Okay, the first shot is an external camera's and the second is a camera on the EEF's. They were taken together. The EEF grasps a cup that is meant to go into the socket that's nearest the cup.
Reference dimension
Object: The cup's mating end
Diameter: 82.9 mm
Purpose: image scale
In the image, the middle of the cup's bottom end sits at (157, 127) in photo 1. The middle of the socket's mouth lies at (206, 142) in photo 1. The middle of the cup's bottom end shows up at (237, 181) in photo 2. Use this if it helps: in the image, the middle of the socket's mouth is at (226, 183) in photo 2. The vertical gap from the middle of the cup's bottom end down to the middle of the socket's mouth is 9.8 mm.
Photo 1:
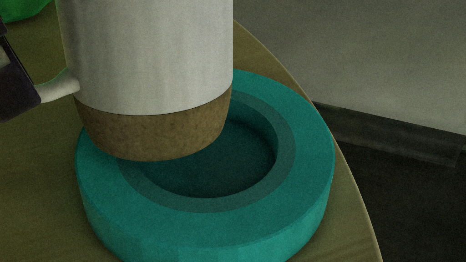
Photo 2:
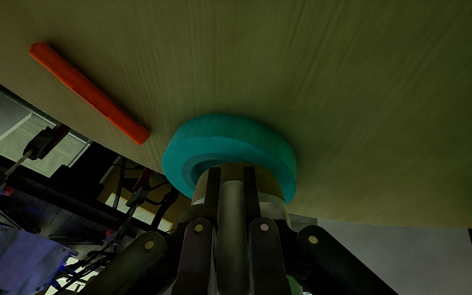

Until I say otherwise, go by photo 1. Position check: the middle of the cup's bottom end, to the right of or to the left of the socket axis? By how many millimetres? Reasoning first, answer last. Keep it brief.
Leading end at (157, 127), socket at (206, 142)
Gap along the axis ≈ 9.8 mm
Pushed straight in, it lands at (158, 140)
Its miss has a component of 47.4 px to the left
Scale that way ≈ 1.73 px/mm
Offset = 47.4 / 1.73 = 27.4 mm
=> 27.4 mm left

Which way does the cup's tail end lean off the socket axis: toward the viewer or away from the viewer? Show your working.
If it were straight, the cup would be seen about 48° from end-on
It's seen about 61° from end-on
Its tail end leans 61 - 48 = 13° away from the viewer, so its leading end points toward the viewer
=> Away

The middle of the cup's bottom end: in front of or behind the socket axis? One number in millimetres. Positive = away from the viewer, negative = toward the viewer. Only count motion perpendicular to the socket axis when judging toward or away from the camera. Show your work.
Photo 1: leading end at (157, 127), socket at (206, 142)
Photo 2: leading end at (237, 181), socket at (226, 183)
Let g be the gap along the axis, d the offset away from photo 1's camera, and s the offset to the right in photo 1
s ≈ -27.4 mm
In photo 1 it looks 8.6 mm out along the axis: 0.72 g + 0.7 d + 0.04 s = 8.6
In photo 2 it looks 9.6 mm across the axis (right is positive): 0.98 d - 0.21 s = 9.6
Solving: g = 9.7 mm, d = 3.9 mm
=> 3.9

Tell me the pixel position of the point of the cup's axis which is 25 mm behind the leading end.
(153, 87)

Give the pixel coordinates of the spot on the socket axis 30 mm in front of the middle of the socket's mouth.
(205, 102)

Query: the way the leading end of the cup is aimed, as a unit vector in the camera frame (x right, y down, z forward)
[0.01, 0.87, 0.49]

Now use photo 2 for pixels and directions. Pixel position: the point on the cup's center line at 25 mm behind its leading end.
(238, 205)

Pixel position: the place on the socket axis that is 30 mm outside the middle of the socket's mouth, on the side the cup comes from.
(220, 208)

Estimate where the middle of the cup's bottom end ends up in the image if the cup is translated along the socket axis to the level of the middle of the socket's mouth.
(239, 173)
